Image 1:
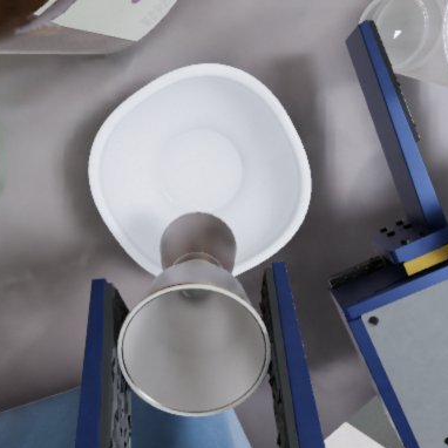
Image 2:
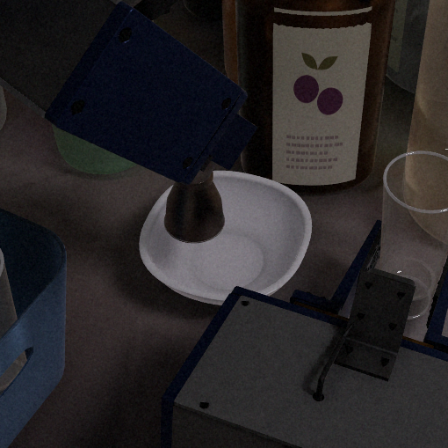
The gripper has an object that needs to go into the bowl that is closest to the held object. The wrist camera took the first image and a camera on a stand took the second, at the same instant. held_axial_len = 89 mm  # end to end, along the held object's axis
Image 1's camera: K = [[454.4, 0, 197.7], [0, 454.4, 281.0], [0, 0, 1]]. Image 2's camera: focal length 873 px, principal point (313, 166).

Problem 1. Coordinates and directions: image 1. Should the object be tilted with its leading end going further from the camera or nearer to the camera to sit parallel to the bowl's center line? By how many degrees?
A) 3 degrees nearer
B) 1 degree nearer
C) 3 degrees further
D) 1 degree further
A
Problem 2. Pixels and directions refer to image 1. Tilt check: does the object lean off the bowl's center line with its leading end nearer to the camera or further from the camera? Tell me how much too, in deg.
further, 3 degrees
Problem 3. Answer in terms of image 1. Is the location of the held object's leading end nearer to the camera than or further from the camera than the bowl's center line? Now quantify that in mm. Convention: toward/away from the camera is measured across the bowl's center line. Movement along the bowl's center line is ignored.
further, 22.2 mm
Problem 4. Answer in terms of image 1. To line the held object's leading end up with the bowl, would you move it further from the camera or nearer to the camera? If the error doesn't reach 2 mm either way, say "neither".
nearer
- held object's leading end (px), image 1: (198, 249)
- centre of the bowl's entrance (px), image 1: (200, 187)
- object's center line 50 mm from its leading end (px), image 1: (198, 296)
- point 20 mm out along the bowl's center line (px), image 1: (199, 198)
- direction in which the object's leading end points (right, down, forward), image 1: [0.00, -0.40, 0.92]
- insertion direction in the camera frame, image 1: [0.01, -0.44, 0.90]
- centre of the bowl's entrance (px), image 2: (226, 230)
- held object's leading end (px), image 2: (194, 221)
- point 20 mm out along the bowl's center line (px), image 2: (225, 208)
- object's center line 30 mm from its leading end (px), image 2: (194, 184)
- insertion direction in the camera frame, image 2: [-0.04, 0.71, 0.70]
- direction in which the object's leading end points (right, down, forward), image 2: [-0.08, 0.72, 0.69]
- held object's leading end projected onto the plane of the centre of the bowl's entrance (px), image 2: (196, 248)
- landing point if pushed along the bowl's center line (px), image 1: (199, 230)
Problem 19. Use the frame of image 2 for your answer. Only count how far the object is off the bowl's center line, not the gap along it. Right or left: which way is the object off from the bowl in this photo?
It's off to the left.
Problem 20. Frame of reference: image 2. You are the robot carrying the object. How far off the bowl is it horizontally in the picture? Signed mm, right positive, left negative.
-18.5 mm
